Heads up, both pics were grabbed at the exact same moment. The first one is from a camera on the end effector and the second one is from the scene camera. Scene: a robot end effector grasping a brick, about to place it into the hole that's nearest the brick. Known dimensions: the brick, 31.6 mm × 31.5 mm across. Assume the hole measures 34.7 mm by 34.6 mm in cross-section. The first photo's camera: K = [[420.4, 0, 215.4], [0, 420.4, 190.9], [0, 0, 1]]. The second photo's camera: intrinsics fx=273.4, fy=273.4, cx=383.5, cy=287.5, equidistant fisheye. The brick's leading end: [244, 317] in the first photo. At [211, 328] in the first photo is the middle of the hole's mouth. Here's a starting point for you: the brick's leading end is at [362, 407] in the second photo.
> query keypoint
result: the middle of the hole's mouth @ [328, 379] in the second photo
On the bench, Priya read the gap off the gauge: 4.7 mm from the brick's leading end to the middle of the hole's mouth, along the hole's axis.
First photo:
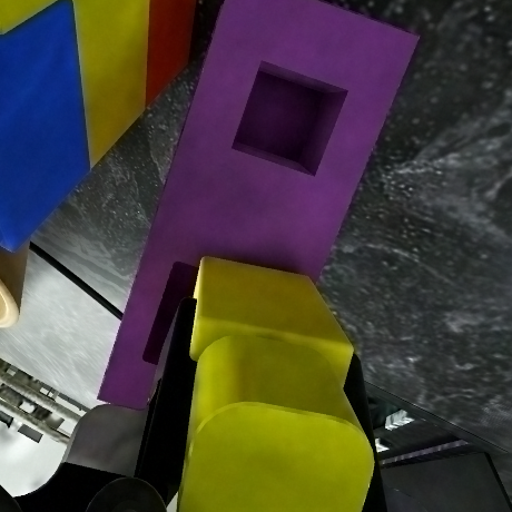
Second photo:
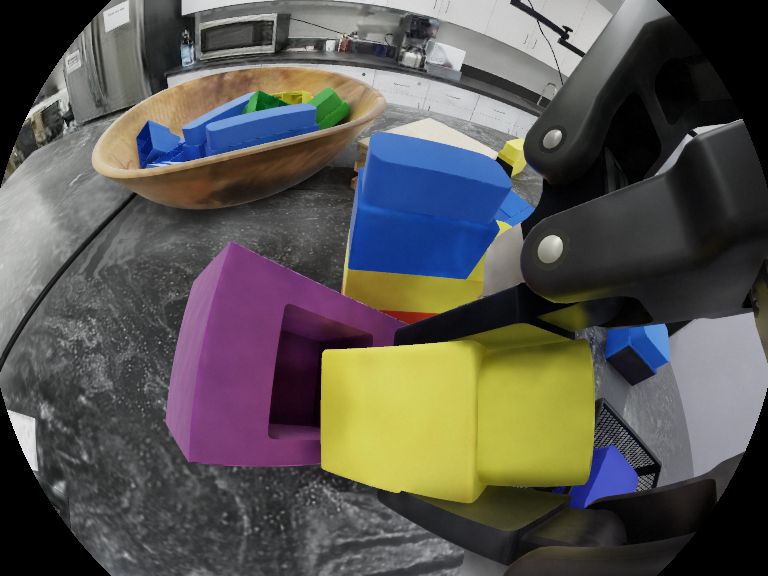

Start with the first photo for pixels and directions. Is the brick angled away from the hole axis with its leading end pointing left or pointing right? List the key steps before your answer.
Leading end at [244, 317]
50 mm back along its center line: [267, 452]
If it were straight, that would be at [256, 462]
The difference has a component of 11.5 px right
At about 5.89 px/mm, that's 11.5 / 5.89 = 2.0 mm
Its tail end leans asin(2.0 / 50) = 2° that way, so its leading end points left
=> left
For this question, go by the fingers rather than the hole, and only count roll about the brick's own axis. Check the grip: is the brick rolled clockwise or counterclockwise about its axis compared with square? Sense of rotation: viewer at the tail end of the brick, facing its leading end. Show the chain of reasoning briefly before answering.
Across its leading end, its midline runs from [191, 306] to [298, 327]
Square in the fingers, that would run from [193, 299] to [295, 334]
So it's rolled about 9° counterclockwise
=> counterclockwise
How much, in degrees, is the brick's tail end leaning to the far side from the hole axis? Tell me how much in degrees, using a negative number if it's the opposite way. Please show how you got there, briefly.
If it were straight, the brick would be seen about 29° from end-on
It's seen about 26° from end-on
Its tail end leans 29 - 26 = 3° to the near side, so its leading end points to the far side
=> -3
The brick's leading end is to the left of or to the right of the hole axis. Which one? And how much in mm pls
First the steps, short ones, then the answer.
Leading end at [244, 317], hole at [211, 328]
Gap along the axis ≈ 4.7 mm
Pushed straight in, it lands at [244, 309]
Its miss has a component of 32.4 px right
Scale that way ≈ 3.34 px/mm
Offset = 32.4 / 3.34 = 9.7 mm
=> right, 9.7 mm
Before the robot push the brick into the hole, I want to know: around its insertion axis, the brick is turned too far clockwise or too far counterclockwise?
Too far counterclockwise
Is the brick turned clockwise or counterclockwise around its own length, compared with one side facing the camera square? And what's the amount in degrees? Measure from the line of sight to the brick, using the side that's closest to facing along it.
clockwise, 22°
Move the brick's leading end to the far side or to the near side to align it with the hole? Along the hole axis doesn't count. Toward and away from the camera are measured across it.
far side
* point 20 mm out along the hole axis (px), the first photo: [208, 370]
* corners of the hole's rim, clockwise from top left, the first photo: [174, 259], [286, 296], [246, 393], [140, 360]
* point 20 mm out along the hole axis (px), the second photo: [384, 380]
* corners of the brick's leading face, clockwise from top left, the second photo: [321, 349], [393, 356], [392, 447], [320, 470]
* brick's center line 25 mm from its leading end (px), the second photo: [443, 413]
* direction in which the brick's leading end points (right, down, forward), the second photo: [-0.81, 0.18, 0.56]
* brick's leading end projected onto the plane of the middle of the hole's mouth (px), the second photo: [350, 406]
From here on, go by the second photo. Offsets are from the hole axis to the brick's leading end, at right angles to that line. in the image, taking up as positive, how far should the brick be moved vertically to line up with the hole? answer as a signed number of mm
+7.4 mm
